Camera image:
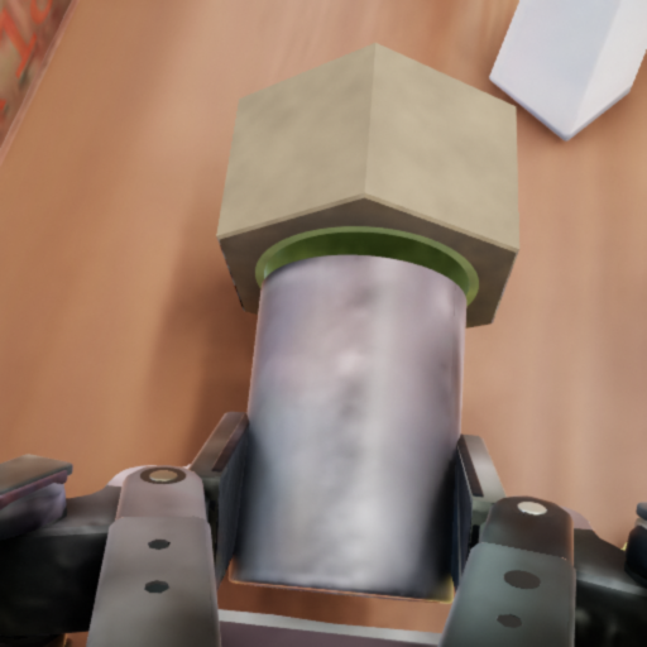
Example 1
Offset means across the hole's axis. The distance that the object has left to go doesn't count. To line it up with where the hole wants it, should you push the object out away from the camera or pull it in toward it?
Push out
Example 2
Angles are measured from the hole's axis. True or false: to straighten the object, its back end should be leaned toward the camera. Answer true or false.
true
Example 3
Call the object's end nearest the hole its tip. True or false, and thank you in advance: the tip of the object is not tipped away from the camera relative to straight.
True
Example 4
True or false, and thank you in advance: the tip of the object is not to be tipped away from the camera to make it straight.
False
